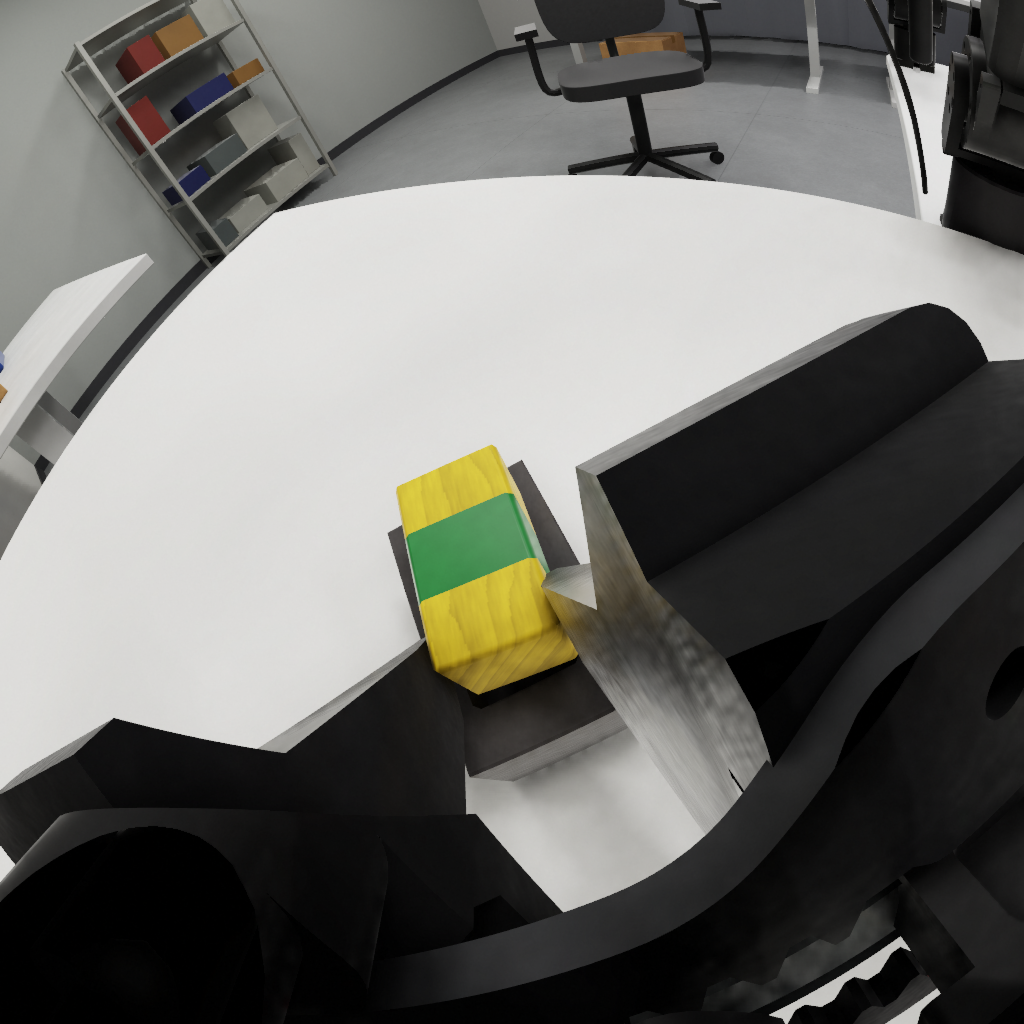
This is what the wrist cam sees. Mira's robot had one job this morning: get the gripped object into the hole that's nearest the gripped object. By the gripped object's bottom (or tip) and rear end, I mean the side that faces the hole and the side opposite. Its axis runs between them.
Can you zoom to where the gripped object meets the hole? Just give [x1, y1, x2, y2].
[360, 440, 710, 790]
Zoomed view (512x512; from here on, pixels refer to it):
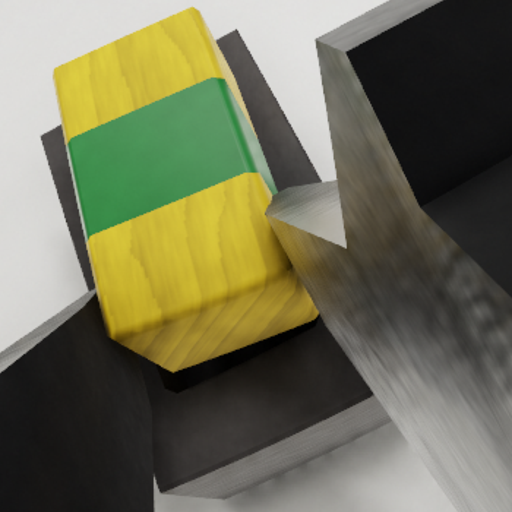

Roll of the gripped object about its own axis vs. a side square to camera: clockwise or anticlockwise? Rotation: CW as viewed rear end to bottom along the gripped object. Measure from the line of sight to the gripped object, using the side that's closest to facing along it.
Clockwise

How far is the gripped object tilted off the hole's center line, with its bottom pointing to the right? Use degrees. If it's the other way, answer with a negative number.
-0.8

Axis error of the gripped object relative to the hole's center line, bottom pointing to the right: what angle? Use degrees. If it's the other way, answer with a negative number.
-0.8

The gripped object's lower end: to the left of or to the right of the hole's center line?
Right

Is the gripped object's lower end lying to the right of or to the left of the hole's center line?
Right

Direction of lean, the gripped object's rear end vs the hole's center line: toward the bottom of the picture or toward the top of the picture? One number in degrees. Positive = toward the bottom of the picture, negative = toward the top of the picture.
-0.1

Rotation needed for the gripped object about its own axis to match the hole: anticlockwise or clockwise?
Anticlockwise

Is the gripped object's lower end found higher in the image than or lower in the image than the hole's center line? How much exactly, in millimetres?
Higher, 1.9 mm

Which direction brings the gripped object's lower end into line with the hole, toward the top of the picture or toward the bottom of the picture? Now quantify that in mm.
Down, 1.9 mm

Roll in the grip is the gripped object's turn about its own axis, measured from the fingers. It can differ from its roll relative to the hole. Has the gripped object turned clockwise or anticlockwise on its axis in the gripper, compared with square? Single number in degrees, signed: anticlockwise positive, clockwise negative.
-5.6
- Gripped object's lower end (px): (203, 216)
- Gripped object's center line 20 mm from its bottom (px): (157, 161)
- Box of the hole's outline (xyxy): [81, 87, 324, 397]
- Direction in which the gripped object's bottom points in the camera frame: [0.29, 0.50, 0.82]
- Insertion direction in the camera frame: [0.30, 0.49, 0.82]
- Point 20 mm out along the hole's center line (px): (141, 180)
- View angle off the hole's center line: 29.2 deg
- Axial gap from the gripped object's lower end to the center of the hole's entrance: 1.2 mm
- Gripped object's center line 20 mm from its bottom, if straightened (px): (156, 161)
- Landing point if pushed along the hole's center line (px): (205, 219)
